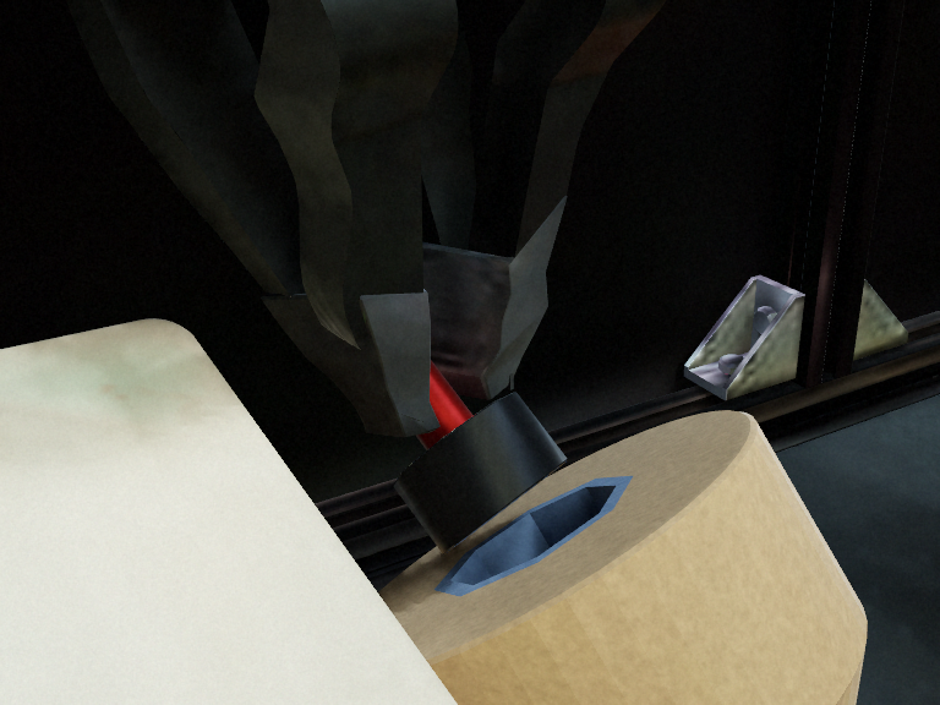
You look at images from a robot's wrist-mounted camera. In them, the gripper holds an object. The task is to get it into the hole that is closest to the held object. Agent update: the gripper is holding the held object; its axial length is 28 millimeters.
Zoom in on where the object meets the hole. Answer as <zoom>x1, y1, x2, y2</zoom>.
<zoom>350, 325, 730, 705</zoom>
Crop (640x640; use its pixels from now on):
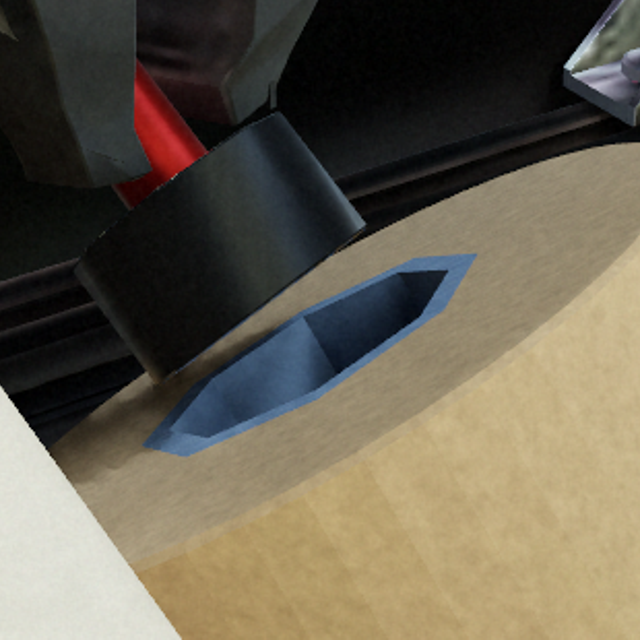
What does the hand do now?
Swing the object's back end 6 degrees right and 11 degrees toward the camera, pivoting on its leading end. Move the object 2 mm right and 7 mm toward the camera. Then slide it straight in.
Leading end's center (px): [262, 307]
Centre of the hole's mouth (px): [308, 350]
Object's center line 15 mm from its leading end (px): [171, 184]
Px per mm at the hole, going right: 10.7
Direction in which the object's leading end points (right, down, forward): [0.60, 0.79, -0.14]
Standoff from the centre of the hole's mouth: 4 mm
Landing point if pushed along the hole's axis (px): [285, 345]
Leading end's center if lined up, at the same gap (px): [285, 310]
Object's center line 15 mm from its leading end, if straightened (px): [185, 175]
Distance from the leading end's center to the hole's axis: 8 mm
